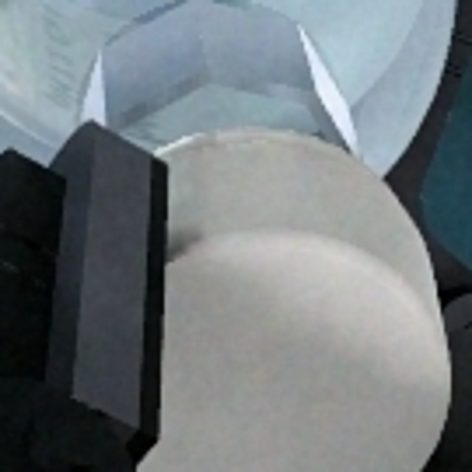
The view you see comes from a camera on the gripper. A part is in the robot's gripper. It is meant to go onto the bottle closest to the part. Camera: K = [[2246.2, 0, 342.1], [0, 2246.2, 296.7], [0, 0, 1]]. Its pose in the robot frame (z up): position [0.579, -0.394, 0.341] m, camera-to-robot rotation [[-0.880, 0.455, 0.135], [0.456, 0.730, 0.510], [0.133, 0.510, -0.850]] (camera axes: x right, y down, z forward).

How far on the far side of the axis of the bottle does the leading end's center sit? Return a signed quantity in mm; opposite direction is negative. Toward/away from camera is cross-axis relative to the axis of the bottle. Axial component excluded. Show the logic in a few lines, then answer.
Leading end at (245, 283), bottle at (224, 200)
Gap along the axis ≈ 9.3 mm
Pushed straight on, it lands at (235, 230)
Its miss has a component of 32.1 px further from the camera
Scale that way ≈ 9.9 px/mm
Offset = 32.1 / 9.9 = 3.2 mm
=> 3.2

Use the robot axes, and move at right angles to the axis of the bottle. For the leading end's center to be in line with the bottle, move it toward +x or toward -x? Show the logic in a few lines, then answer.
Move to the right ≈ -0.5 mm, along [-0.94, 0.33, 0.00]
Move further from the camera ≈ -3.2 mm, along [0.33, 0.94, 0.00]
x: -0.5 × -0.94 + -3.2 × 0.33 = -0.6 mm
=> -x

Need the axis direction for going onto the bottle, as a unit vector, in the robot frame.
[0.00, 0.00, -1.00]

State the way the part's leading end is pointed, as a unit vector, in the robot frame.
[-0.02, 0.02, -1.00]

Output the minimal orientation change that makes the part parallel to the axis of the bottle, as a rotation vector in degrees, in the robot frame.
[-1, -1, 0]

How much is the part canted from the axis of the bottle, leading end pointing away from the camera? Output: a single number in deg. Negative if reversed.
1

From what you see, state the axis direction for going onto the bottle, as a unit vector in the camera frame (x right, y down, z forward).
[-0.13, -0.51, 0.85]

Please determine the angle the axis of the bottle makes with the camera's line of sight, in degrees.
29°

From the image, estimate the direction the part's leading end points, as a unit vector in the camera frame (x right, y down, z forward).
[-0.11, -0.50, 0.86]

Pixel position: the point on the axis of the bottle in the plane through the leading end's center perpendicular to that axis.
(233, 251)

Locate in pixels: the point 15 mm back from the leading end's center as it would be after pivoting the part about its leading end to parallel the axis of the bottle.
(264, 378)
